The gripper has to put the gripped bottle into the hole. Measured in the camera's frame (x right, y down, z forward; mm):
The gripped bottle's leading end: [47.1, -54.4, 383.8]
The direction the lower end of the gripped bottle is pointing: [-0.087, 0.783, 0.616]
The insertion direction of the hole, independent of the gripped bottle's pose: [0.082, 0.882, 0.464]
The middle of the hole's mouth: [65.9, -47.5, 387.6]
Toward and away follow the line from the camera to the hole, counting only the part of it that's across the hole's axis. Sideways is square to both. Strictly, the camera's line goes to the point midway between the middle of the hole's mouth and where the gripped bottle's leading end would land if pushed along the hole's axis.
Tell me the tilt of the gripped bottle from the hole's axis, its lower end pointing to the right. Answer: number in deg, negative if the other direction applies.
-11
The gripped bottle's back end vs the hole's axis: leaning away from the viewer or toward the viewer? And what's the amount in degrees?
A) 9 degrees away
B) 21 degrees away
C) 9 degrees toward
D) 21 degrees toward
C
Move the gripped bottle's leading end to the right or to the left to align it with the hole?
right
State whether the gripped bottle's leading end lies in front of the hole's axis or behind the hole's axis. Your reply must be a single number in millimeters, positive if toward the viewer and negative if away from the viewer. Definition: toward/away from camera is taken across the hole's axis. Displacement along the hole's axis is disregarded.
2.3
